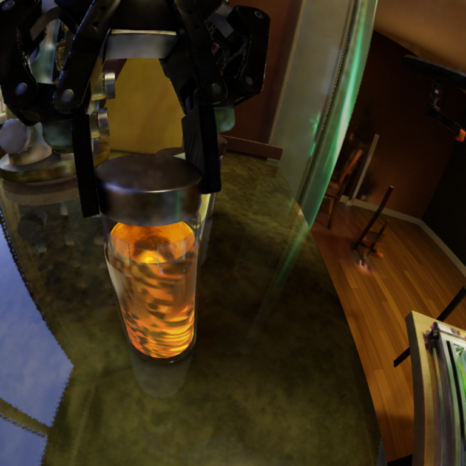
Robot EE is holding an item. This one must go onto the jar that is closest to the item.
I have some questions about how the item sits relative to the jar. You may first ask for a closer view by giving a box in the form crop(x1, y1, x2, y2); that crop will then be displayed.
crop(40, 140, 200, 300)
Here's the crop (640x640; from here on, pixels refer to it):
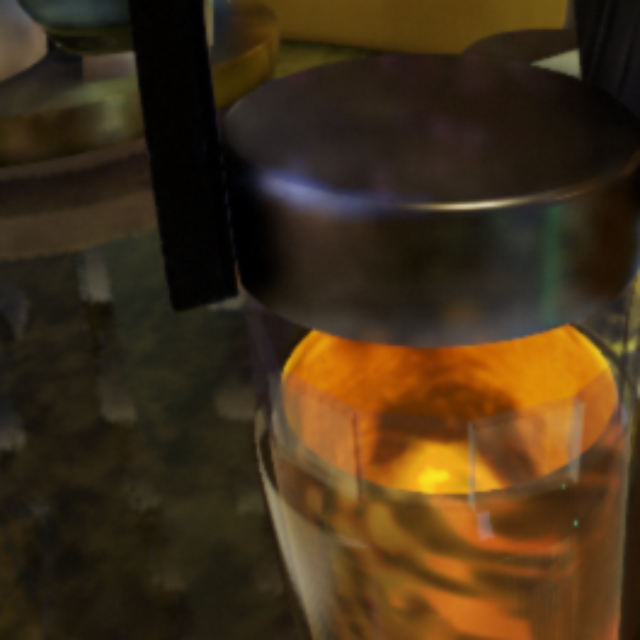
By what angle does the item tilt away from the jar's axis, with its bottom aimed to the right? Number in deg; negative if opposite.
1
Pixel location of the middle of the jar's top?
(447, 303)
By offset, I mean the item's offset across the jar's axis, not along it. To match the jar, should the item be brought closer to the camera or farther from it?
Closer
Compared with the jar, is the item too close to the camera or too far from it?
Too far
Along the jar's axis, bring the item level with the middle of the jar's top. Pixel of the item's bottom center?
(434, 247)
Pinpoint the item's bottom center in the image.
(435, 229)
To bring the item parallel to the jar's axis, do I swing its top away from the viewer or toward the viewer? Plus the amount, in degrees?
0°
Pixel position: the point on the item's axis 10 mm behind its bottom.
(437, 141)
